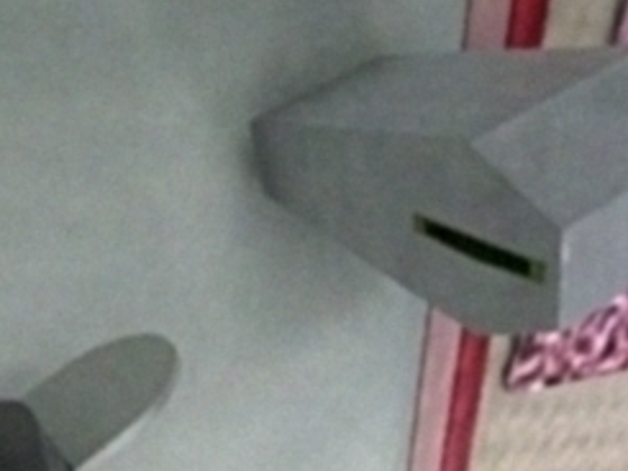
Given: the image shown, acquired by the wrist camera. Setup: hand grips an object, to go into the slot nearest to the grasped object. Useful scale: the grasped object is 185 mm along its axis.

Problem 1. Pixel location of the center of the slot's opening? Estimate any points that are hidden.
[473, 248]

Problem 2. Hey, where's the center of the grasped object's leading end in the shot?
[171, 344]

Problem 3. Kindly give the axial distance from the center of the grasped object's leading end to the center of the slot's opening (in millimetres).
35.1

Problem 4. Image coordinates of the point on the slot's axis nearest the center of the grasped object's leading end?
[194, 412]

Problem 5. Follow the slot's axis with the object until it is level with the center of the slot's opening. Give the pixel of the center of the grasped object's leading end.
[469, 177]

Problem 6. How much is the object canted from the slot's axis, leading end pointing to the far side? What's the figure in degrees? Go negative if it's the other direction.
-3.1

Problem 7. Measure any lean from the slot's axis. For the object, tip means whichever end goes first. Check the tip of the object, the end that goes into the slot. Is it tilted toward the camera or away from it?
Toward the camera

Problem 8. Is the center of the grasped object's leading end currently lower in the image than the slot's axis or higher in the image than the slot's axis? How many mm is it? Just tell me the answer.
6.5 mm higher

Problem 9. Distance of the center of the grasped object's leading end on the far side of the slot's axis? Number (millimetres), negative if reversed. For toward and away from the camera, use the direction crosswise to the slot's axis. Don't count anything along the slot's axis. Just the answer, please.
-5.2

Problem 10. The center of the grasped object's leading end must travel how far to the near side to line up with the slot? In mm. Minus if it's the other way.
-5.2
